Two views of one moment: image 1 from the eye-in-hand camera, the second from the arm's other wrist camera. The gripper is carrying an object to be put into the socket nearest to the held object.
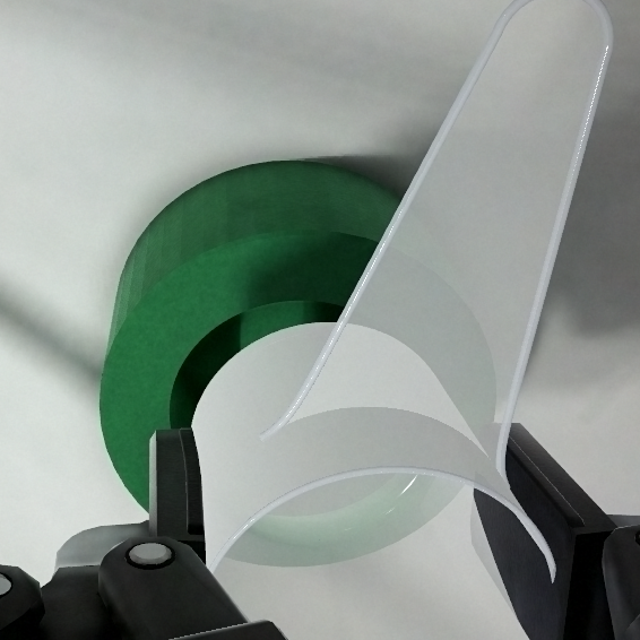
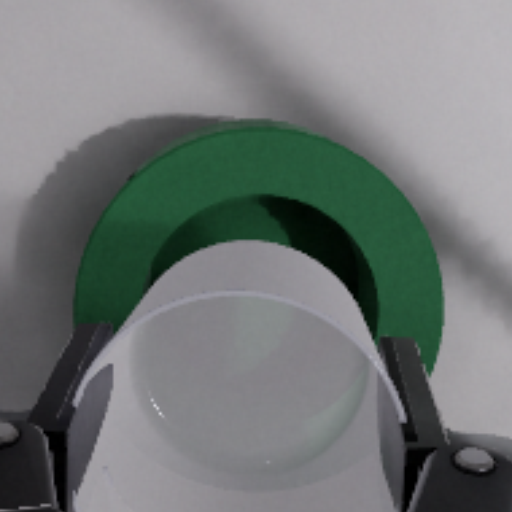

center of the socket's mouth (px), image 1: (295, 414)
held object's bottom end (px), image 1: (316, 431)
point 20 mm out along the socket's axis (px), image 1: (304, 477)
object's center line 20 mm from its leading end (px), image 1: (337, 498)
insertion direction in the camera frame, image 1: [0.04, -0.45, 0.89]
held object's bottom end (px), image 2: (249, 355)
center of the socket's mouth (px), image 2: (260, 313)
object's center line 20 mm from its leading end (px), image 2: (244, 391)
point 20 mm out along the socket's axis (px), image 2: (265, 339)
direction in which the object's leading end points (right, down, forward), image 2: [0.03, -0.12, 0.99]
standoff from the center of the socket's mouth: 13.2 mm
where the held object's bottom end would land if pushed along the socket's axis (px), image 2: (247, 337)
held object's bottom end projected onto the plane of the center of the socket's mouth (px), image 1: (310, 391)
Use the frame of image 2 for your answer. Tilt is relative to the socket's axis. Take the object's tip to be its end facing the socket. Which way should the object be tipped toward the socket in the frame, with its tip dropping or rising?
dropping
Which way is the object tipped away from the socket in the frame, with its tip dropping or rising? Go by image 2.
rising
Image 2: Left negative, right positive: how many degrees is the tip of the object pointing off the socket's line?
4°
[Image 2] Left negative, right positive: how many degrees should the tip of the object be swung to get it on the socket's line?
-4°
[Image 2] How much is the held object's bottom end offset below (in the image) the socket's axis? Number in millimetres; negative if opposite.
4.7
